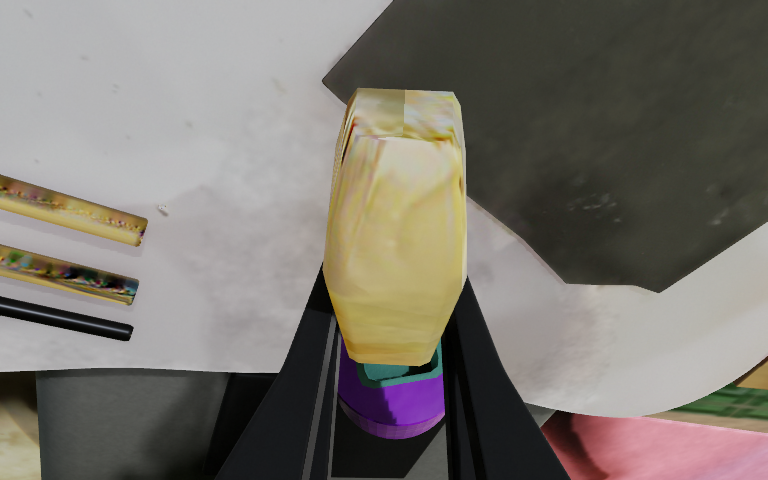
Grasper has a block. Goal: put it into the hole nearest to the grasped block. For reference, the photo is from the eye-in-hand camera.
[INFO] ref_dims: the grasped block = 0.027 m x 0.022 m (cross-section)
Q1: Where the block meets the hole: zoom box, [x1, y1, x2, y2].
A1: [220, 120, 580, 480]
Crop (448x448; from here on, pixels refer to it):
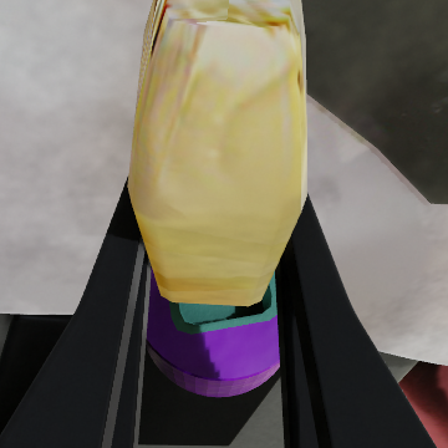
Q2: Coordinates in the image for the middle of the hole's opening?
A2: (222, 281)
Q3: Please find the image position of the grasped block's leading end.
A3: (212, 261)
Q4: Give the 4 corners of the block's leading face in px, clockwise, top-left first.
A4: (163, 218), (265, 223), (264, 307), (156, 302)
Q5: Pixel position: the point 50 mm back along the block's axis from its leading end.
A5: (216, 197)
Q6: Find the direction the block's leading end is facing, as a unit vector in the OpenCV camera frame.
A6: [0.00, 0.40, 0.92]
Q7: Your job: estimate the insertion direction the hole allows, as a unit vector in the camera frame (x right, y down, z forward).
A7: [-0.01, 0.45, 0.90]
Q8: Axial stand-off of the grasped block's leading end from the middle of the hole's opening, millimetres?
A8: Can't tell exactly when looking along the axis: probably 16 to 37 mm. A side view would settle it.
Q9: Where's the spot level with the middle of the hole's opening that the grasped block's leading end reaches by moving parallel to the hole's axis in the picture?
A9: (210, 292)
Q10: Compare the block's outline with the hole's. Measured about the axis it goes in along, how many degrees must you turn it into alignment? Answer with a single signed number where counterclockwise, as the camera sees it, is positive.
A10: +13 degrees
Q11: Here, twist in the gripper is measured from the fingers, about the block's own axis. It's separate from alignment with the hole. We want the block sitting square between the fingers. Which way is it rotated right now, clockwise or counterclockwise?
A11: Right now it's rotated clockwise, by 2°.
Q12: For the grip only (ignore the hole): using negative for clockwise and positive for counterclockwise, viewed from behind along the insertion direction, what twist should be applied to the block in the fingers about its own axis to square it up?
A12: 2°
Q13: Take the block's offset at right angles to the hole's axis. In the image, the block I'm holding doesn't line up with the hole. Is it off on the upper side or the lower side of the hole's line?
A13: lower
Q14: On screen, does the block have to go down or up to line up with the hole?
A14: Up
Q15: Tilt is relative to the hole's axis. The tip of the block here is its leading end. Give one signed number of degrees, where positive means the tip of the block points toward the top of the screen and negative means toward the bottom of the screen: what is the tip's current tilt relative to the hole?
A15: 3
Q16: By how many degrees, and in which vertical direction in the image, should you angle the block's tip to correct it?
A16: 3° down
